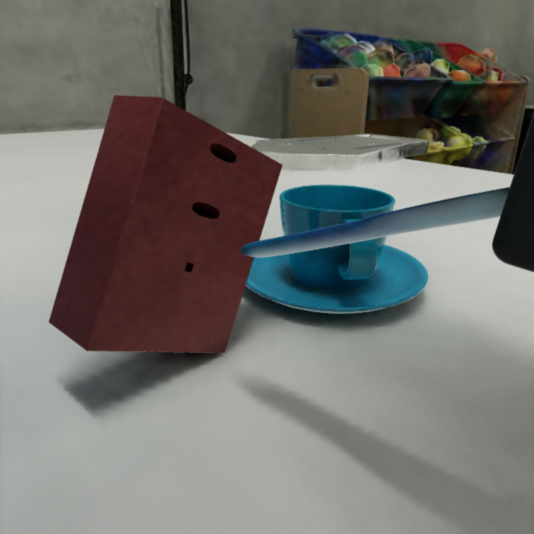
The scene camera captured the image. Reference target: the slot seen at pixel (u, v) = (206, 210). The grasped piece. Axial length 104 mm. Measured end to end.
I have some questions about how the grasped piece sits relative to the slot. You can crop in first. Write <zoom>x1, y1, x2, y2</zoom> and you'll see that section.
<zoom>160, 110, 380, 330</zoom>
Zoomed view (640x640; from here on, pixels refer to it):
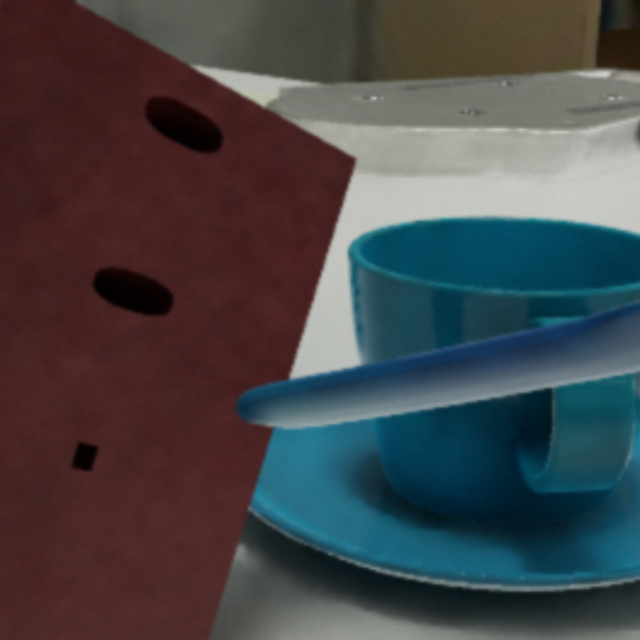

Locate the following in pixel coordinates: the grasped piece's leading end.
(248,413)

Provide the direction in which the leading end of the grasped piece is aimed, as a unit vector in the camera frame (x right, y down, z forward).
[-0.72, 0.11, 0.68]

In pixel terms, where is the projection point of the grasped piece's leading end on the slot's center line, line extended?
(263,327)

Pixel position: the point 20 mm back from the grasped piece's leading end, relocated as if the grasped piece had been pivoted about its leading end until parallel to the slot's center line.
(391,461)

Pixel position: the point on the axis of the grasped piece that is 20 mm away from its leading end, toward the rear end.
(389,387)

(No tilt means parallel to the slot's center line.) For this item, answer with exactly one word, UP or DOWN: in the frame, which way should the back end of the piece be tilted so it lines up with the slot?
DOWN

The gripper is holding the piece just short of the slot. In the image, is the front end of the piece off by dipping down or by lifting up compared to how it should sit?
down

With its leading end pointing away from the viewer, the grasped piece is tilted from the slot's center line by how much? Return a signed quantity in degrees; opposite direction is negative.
6.4

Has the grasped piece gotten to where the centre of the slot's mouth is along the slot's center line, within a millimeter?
no

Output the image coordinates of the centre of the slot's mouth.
(134,292)

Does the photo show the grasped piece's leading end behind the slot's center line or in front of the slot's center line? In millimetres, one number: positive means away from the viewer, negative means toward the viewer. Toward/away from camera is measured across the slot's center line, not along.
1.8

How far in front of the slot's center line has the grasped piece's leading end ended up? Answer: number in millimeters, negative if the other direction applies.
-1.8

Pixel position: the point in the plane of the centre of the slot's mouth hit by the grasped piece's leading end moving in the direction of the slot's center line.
(123,371)

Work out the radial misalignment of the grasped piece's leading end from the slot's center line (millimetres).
9.6
